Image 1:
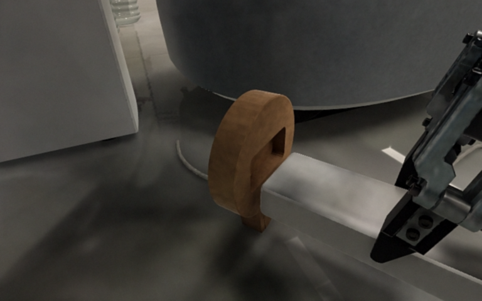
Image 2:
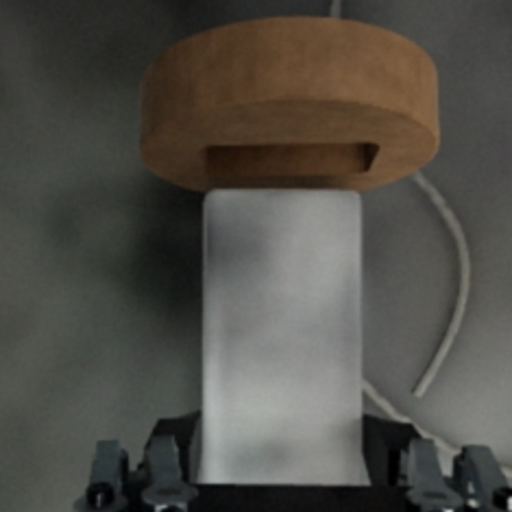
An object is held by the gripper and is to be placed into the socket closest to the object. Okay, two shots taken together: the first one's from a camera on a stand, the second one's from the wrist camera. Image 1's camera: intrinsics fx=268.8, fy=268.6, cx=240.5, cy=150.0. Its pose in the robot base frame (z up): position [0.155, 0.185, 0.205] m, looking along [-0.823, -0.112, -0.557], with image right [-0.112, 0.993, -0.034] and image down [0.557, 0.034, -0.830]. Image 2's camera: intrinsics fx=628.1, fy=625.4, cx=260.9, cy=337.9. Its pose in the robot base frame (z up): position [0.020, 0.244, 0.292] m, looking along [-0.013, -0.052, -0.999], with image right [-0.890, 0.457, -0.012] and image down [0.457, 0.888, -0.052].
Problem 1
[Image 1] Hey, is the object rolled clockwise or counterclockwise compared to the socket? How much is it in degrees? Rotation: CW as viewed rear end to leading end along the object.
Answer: Clockwise, 1 deg
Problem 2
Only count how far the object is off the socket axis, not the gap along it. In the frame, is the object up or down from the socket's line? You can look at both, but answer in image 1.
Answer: It's down from the line in the frame.
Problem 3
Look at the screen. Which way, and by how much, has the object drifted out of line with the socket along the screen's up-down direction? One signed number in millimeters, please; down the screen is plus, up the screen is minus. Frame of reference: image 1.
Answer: +15 mm
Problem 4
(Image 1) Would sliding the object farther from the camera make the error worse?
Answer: Yes
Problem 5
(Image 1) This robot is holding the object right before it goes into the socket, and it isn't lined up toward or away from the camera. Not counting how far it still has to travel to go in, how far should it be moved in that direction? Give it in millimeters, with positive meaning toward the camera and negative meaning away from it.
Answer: +10 mm
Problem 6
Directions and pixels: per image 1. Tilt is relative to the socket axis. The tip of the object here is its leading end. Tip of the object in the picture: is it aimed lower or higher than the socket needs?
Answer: higher
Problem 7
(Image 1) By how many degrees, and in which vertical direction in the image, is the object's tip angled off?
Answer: 2° up
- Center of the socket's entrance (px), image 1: (269, 158)
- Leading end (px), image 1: (275, 180)
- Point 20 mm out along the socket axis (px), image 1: (292, 165)
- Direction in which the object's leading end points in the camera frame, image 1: [-0.83, -0.30, 0.47]
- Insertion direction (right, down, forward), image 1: [-0.84, -0.28, 0.46]
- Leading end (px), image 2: (282, 197)
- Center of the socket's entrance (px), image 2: (288, 160)
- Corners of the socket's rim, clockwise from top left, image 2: (197, 145), (383, 141), (367, 173), (207, 177)
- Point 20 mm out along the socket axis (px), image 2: (289, 218)
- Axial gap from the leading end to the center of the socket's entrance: 7 mm
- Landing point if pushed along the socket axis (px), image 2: (281, 177)
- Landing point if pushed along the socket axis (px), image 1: (267, 177)
